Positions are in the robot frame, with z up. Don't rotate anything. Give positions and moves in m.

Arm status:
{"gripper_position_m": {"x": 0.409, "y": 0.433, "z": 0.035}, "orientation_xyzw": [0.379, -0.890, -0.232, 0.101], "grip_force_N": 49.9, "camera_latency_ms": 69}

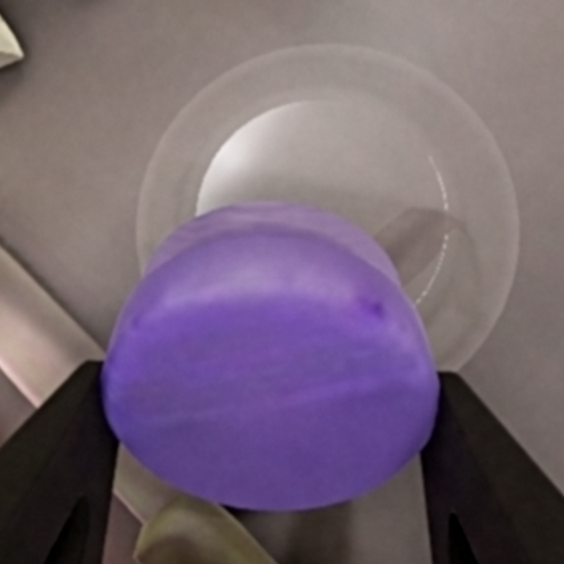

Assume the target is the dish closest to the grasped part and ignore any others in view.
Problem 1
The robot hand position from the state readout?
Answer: {"x": 0.409, "y": 0.433, "z": 0.035}

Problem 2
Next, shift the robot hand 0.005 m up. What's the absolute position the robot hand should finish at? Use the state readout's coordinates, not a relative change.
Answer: {"x": 0.409, "y": 0.433, "z": 0.040}
